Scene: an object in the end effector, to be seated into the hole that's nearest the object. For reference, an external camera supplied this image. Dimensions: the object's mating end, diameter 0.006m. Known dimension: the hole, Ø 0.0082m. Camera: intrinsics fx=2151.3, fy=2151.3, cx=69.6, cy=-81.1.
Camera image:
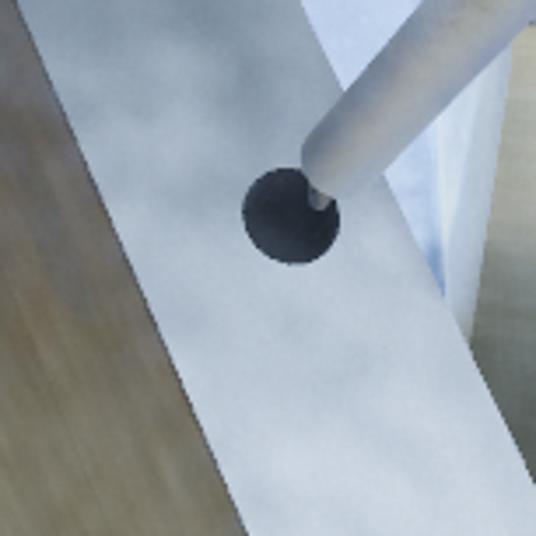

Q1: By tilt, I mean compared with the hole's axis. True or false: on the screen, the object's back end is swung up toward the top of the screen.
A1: True

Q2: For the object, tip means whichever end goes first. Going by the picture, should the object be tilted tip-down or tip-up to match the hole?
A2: tip-up

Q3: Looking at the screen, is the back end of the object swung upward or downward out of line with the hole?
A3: upward

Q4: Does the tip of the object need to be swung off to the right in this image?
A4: Yes.

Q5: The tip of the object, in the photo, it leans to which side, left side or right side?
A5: left
